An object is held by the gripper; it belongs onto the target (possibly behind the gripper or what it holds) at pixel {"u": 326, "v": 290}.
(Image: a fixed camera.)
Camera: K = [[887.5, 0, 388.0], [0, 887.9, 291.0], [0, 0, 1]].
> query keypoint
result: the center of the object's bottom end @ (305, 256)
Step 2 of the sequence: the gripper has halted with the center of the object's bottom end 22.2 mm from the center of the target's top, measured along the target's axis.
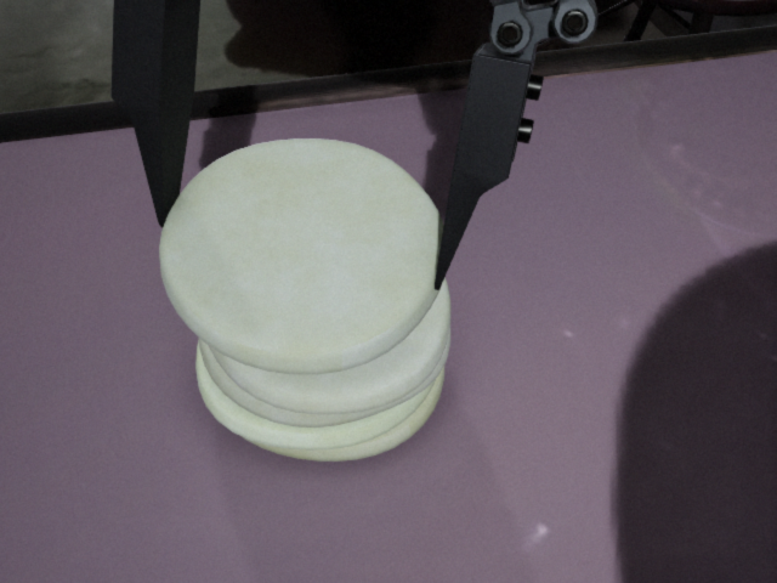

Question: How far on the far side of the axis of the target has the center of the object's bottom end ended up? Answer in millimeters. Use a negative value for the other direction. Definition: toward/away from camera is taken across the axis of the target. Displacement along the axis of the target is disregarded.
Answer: -6.7

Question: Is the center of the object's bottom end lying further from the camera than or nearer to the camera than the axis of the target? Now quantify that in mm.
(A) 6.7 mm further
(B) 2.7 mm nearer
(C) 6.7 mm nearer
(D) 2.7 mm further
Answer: C

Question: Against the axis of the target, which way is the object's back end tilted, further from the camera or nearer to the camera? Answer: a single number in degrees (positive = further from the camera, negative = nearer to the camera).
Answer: -1

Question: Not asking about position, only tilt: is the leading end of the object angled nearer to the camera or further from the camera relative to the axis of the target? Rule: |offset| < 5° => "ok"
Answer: ok

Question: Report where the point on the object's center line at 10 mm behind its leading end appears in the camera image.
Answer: (304, 230)

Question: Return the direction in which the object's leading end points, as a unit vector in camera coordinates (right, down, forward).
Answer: [-0.04, 0.62, 0.78]

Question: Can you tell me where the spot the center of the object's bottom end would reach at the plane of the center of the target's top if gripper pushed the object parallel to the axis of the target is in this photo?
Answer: (307, 308)

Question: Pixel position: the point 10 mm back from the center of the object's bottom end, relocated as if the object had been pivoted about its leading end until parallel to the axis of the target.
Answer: (304, 229)
